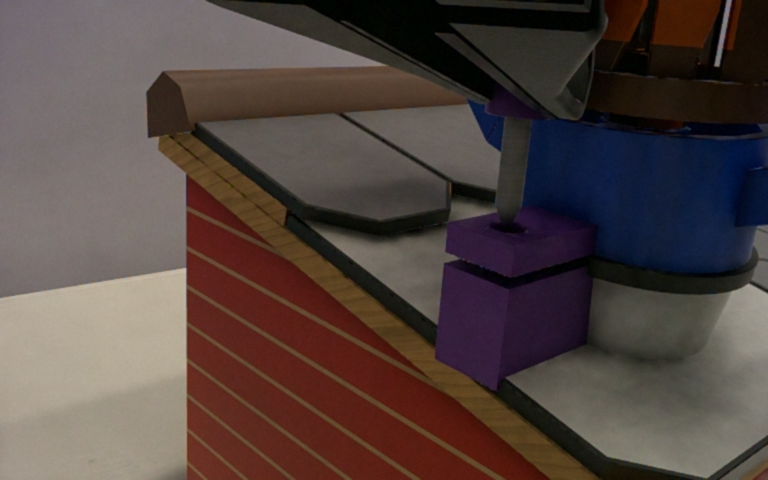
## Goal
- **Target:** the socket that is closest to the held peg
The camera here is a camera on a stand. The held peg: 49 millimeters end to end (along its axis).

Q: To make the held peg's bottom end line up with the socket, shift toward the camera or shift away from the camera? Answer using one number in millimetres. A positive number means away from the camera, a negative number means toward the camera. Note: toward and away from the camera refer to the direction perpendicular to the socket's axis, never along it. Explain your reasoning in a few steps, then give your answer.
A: Leading end at (506, 222), socket at (508, 226)
Gap along the axis ≈ 1.7 mm
Pushed straight in, it lands at (505, 229)
Its miss has a component of 2.8 px toward the camera
Scale that way ≈ 1.21 px/mm
Offset = 2.8 / 1.21 = 2.3 mm
=> +2.3
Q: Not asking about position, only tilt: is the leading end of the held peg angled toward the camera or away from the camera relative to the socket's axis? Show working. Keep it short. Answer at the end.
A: Leading end at (506, 222)
20 mm back along its center line: (516, 134)
If it were straight, that would be at (516, 134)
The difference has a component of 1.0 px away from the camera
At about 0.77 px/mm, that's 1.0 / 0.77 = 1.3 mm
Its top leans asin(1.3 / 20) = 4° that way, so its leading end points toward the camera
=> toward
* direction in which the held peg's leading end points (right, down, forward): [-0.08, 0.97, 0.24]
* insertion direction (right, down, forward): [-0.07, 0.95, 0.30]
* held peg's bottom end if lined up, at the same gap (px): (509, 219)
